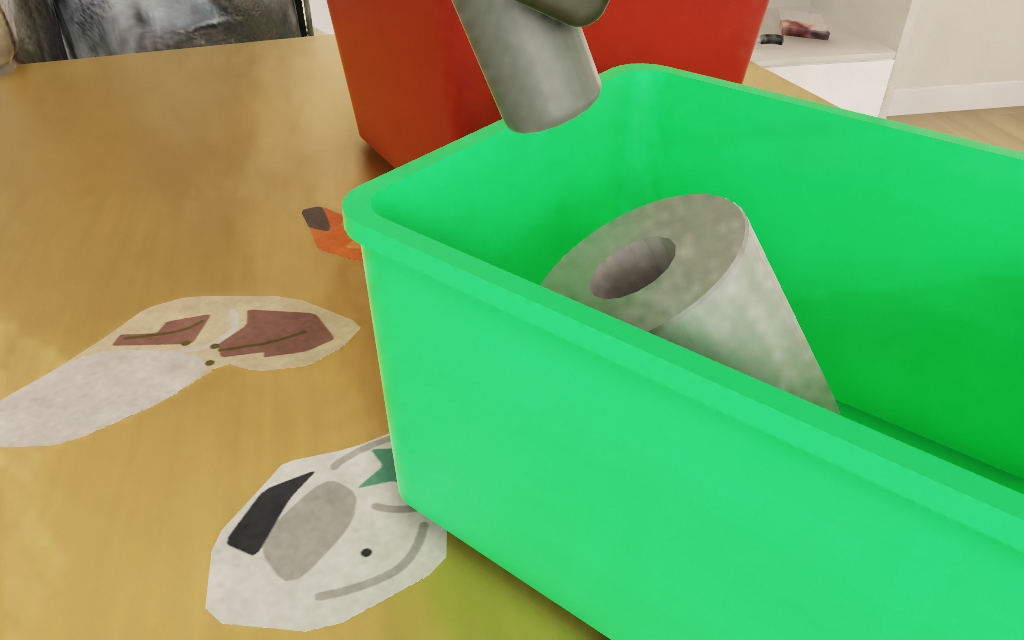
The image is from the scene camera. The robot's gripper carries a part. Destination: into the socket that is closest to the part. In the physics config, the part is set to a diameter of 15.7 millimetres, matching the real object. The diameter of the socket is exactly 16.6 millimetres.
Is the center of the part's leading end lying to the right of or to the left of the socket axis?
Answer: Right
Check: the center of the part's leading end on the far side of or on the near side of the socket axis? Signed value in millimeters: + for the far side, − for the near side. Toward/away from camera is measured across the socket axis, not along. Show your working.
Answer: Leading end at x=556, y=113, socket at x=631, y=267
Gap along the axis ≈ 32.0 mm
Pushed straight in, it lands at x=646, y=269
Its miss has a component of 9.7 px to the near side
Scale that way ≈ 2.79 px/mm
Offset = 9.7 / 2.79 = 3.5 mm
=> -3.5
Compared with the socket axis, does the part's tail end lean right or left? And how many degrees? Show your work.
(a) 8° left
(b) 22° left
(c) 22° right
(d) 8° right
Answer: Leading end at x=556, y=113
10 mm back along its center line: x=531, y=52
If it were straight, that would be at x=523, y=56
The difference has a component of 9.7 px right
At about 6.85 px/mm, that's 9.7 / 6.85 = 1.4 mm
Its tail end leans asin(1.4 / 10) = 8° that way, so its leading end points left
=> d
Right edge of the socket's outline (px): x=674, y=242
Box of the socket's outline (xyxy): [589, 236, 675, 298]
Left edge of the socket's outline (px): x=590, y=291
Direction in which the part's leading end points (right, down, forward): [0.39, 0.79, 0.48]
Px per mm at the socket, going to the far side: 2.7
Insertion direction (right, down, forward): [0.51, 0.73, 0.46]
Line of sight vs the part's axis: 73°
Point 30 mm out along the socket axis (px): x=548, y=124
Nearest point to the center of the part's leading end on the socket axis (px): x=542, y=114
